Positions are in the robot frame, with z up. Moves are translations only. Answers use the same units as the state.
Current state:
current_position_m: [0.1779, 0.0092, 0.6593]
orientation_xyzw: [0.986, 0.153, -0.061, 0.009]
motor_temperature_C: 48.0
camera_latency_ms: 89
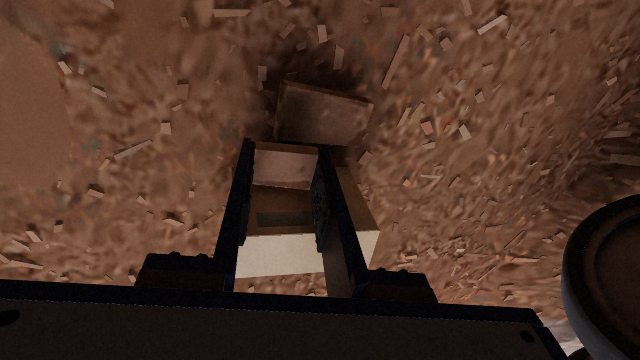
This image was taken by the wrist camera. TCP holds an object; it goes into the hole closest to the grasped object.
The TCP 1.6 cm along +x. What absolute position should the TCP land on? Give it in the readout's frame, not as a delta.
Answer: [0.1939, 0.0092, 0.6593]
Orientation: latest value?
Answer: [0.986, 0.153, -0.061, 0.009]
